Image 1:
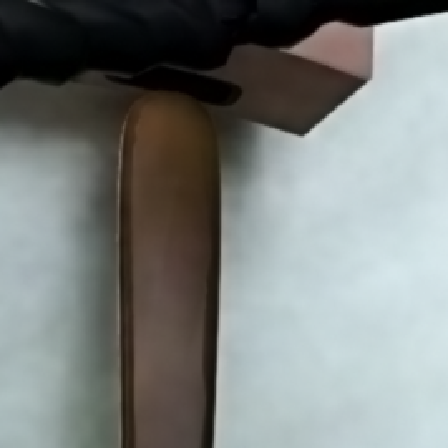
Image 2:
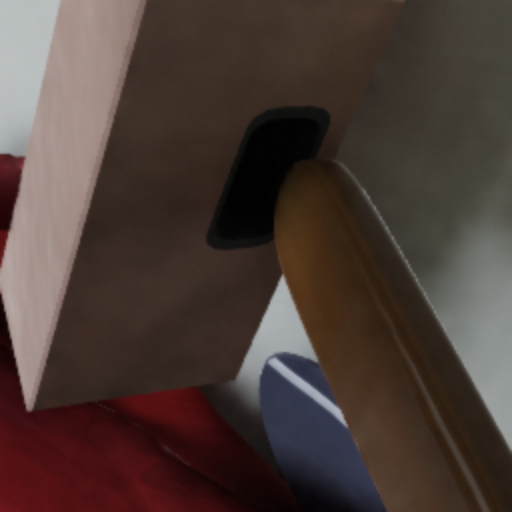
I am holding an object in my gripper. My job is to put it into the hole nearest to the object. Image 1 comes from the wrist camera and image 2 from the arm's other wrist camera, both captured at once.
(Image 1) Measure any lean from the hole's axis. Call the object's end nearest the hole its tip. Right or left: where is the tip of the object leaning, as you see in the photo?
left
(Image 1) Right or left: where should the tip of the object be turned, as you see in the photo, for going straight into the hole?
right
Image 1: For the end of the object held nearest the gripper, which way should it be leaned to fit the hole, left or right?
left
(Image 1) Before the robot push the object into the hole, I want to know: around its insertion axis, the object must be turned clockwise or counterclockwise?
Clockwise
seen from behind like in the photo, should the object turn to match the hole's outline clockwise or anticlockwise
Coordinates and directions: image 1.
clockwise
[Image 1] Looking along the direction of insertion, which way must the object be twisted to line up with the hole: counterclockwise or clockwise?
clockwise
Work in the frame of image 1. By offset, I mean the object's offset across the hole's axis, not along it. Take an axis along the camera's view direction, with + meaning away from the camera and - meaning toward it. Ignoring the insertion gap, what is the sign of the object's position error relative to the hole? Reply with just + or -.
+
